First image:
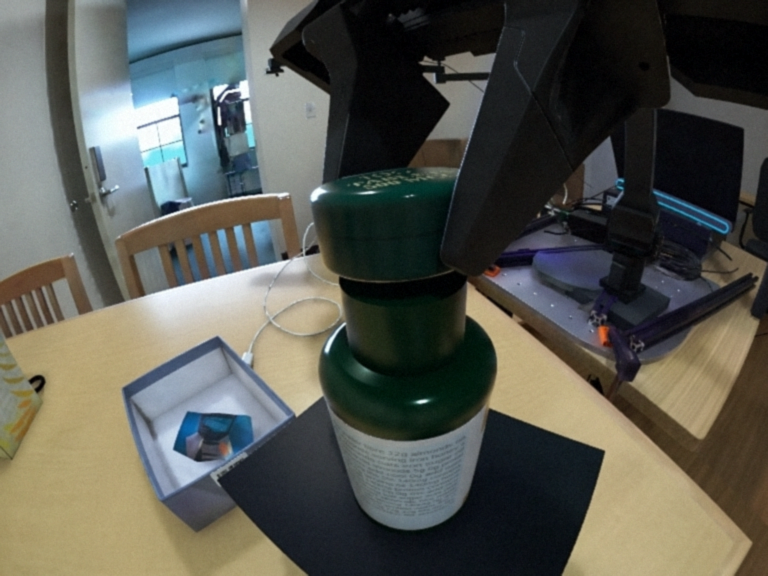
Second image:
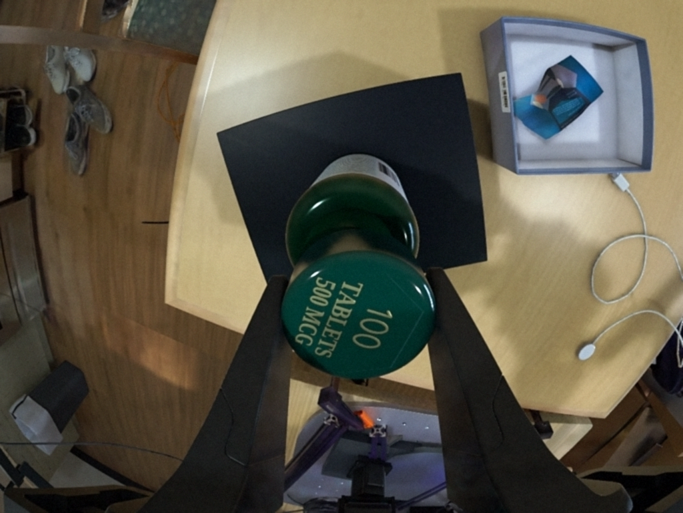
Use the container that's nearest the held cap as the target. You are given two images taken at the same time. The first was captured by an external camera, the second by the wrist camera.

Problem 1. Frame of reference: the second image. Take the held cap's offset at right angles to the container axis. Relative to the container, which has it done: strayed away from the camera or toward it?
away

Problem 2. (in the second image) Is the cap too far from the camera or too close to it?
Too far from the camera, by 2.8 mm.

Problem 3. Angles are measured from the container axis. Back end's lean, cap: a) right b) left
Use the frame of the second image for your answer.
a

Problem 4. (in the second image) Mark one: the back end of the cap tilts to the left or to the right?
right

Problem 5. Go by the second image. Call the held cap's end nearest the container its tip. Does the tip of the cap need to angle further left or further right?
Further right

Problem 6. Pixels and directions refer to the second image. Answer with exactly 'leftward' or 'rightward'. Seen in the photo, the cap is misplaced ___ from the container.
rightward
